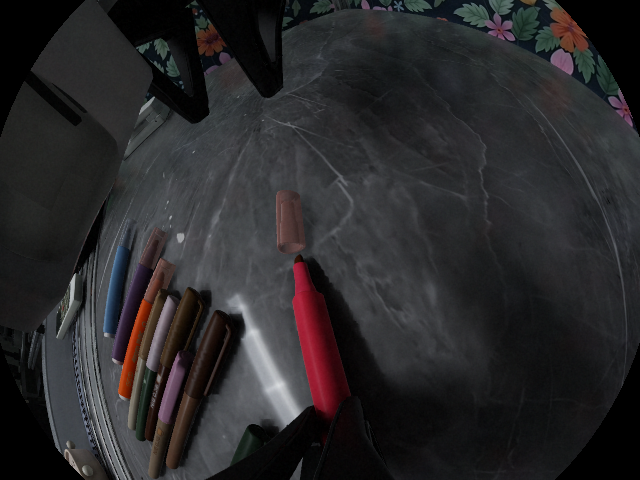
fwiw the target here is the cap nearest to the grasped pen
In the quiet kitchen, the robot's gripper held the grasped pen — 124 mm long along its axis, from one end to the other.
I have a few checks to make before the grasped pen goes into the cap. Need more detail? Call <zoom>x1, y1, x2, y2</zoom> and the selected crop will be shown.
<zoom>240, 220, 340, 320</zoom>
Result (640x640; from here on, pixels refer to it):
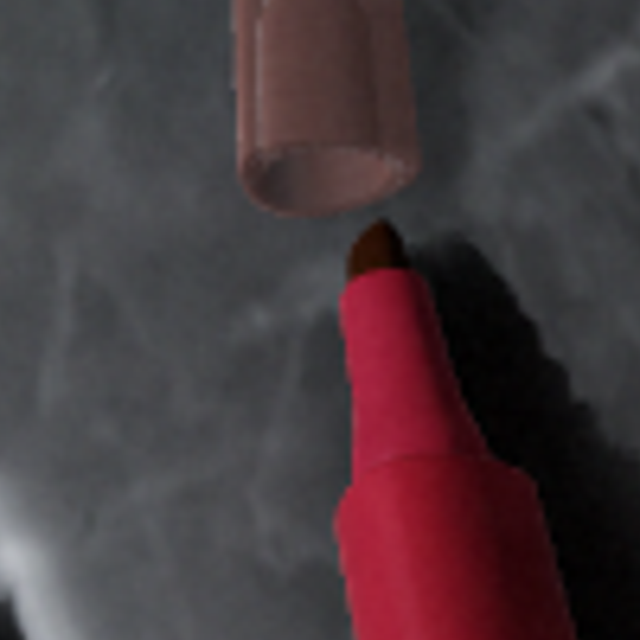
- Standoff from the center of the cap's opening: 4.2 mm
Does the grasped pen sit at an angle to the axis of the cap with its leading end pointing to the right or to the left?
Left
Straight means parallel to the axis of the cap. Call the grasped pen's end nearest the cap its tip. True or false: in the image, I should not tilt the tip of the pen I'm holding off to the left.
True
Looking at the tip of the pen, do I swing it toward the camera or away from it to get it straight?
Toward
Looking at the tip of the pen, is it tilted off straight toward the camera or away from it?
Away
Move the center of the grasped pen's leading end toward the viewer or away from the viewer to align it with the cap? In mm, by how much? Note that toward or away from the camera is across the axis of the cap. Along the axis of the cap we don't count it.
Toward, 0.3 mm
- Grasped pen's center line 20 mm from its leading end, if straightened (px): (396, 452)
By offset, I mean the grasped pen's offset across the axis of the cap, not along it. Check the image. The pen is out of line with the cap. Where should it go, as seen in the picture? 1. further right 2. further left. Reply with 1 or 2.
2
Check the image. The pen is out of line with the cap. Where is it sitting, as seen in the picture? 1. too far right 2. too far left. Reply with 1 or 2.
1
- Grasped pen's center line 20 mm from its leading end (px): (417, 425)
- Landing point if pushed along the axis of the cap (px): (369, 177)
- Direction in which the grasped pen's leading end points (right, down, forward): [-0.22, -0.74, 0.64]
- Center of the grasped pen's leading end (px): (373, 222)
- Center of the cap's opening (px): (324, 179)
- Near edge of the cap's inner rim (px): (320, 151)
